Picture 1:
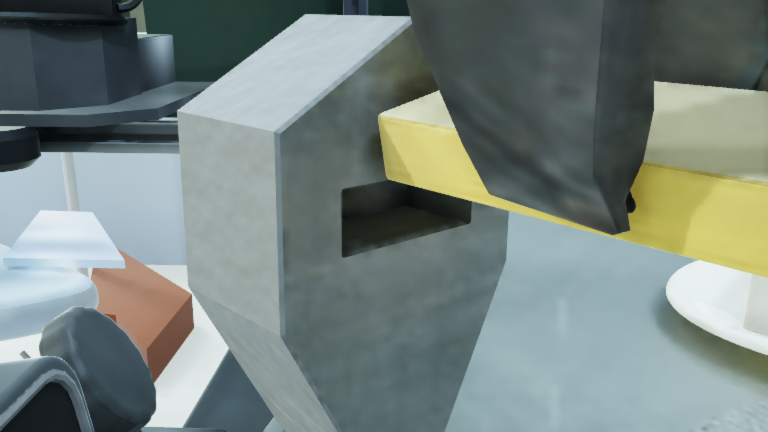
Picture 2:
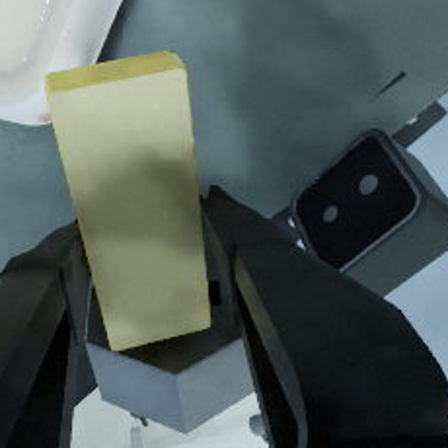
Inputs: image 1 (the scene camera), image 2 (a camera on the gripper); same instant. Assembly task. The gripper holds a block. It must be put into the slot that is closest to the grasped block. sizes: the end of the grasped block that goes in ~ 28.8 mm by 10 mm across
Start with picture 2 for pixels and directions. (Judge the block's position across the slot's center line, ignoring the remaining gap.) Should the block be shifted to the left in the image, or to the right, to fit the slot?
It should be shifted to the right.

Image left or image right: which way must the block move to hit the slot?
Image right

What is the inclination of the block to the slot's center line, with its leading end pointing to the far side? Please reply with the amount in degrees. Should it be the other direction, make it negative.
-1

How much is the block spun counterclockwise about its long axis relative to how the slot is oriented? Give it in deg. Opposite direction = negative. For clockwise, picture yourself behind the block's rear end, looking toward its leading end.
12

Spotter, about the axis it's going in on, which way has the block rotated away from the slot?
Counterclockwise

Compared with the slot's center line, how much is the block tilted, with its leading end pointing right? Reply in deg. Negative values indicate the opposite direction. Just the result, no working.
0

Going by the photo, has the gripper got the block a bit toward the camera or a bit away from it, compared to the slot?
A bit toward the camera, 13.8 mm.

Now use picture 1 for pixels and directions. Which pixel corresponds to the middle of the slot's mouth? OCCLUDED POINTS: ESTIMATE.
[411, 207]

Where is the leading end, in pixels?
[443, 119]

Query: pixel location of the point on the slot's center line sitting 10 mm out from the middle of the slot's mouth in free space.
[457, 220]

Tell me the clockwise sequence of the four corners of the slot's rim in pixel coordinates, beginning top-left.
[341, 189], [473, 163], [470, 223], [341, 258]

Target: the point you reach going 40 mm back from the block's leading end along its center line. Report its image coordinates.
[684, 159]

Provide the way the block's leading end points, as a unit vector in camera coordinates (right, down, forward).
[-0.68, -0.21, 0.71]

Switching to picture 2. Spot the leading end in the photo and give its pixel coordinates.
[158, 327]

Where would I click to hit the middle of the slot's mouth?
[172, 297]

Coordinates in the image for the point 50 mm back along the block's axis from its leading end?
[133, 181]

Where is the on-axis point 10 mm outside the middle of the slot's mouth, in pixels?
[169, 273]

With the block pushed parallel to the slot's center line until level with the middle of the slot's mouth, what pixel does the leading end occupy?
[159, 333]

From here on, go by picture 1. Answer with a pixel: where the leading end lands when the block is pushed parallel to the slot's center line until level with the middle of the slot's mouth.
[432, 117]
